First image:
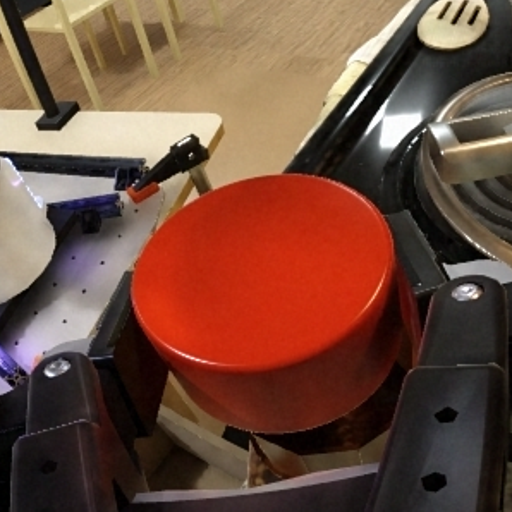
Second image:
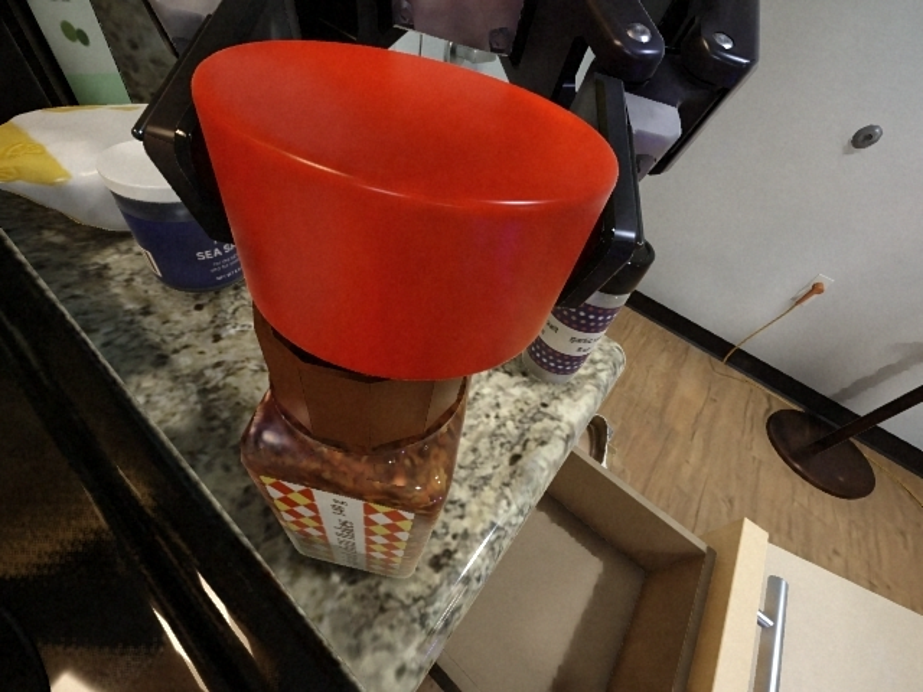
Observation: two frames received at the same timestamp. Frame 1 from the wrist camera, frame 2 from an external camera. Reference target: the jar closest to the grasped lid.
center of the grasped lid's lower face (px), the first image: (285, 333)
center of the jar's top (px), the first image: (324, 365)
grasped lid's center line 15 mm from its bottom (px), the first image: (271, 296)
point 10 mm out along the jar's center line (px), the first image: (318, 344)
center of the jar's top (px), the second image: (374, 291)
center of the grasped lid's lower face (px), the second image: (408, 270)
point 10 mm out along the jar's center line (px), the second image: (374, 253)
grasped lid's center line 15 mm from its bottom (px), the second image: (416, 196)
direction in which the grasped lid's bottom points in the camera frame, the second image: [-0.20, 0.66, 0.73]
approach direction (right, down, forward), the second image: [-0.18, 0.66, 0.73]
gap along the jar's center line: 0.0108 m
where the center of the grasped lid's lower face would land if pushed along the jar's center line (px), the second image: (404, 311)
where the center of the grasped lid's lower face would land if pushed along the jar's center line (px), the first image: (293, 356)
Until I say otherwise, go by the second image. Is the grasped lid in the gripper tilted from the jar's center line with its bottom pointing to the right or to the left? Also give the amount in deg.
1° left
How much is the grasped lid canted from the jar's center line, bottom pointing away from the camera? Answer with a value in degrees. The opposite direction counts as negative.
0
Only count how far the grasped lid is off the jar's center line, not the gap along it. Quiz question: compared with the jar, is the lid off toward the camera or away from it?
Toward it
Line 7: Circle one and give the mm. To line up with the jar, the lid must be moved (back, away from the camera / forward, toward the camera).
Back, away from the camera, 5.5 mm
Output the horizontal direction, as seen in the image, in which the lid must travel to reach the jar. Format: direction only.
left
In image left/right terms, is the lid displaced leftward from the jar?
No
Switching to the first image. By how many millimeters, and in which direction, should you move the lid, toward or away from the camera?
5.4 mm toward the camera
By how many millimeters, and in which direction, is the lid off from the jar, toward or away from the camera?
5.4 mm away from the camera
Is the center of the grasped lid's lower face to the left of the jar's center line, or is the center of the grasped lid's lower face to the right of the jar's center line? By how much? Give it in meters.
0.0068 m left
